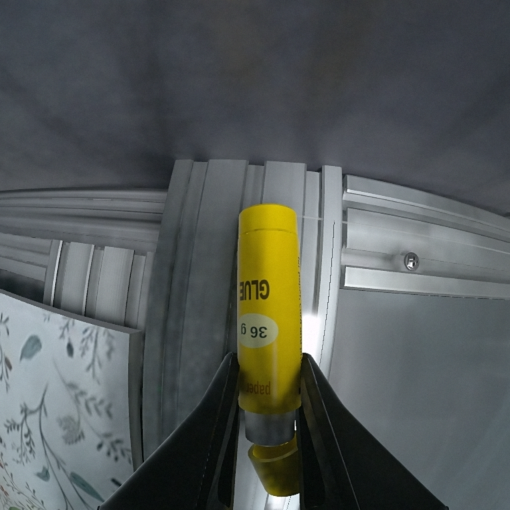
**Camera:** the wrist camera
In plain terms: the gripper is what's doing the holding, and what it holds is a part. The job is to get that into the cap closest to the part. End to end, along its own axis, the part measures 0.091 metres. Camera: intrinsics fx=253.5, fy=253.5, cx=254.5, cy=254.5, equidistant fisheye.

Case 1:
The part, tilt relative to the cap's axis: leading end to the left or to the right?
left

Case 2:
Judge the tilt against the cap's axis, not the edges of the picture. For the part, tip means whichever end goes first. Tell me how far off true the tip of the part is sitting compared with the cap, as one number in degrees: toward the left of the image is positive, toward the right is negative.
19°

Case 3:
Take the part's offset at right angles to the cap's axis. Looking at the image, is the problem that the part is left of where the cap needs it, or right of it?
It's left of it.

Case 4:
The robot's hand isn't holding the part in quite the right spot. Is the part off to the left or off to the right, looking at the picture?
It's off to the left.

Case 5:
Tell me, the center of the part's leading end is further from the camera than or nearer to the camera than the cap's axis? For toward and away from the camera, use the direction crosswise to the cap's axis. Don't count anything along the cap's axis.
nearer

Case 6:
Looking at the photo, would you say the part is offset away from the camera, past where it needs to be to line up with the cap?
No
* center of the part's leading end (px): [269, 436]
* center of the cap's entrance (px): [276, 445]
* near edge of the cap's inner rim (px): [281, 456]
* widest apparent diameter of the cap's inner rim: 50 px
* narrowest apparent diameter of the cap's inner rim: 22 px
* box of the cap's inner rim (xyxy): [252, 432, 300, 459]
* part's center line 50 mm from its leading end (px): [269, 317]
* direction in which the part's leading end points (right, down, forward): [0.01, 0.97, -0.24]
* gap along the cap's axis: 7.9 mm
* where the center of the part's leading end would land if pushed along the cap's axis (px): [276, 451]
